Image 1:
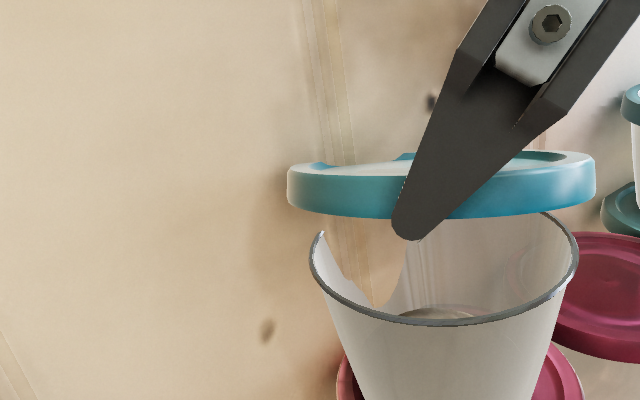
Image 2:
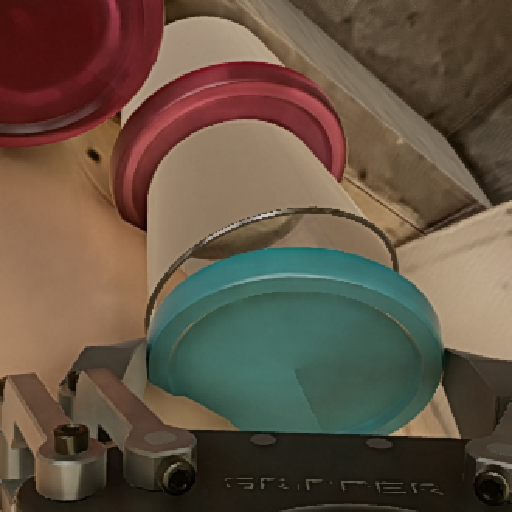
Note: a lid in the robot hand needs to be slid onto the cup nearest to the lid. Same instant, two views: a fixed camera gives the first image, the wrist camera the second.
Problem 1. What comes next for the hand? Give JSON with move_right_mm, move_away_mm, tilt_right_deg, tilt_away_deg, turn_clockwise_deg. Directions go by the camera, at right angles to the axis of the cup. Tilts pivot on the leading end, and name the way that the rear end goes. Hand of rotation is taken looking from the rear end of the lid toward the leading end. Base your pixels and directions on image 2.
{"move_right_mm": -0.4, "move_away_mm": -0.4, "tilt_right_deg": 15, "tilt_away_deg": 6, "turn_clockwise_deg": 0}
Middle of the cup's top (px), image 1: [433, 238]
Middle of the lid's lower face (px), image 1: [429, 190]
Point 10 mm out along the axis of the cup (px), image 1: [431, 208]
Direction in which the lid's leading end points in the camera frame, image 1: [0.06, 0.99, 0.16]
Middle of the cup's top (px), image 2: [276, 308]
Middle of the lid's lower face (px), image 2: [293, 351]
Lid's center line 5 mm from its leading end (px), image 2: [294, 366]
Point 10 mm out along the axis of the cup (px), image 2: [285, 334]
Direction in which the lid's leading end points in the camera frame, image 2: [0.01, -0.68, 0.73]
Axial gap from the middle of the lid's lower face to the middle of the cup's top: 1.60 cm
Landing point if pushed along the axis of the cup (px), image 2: [277, 308]
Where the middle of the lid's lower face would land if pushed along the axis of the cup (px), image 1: [432, 239]
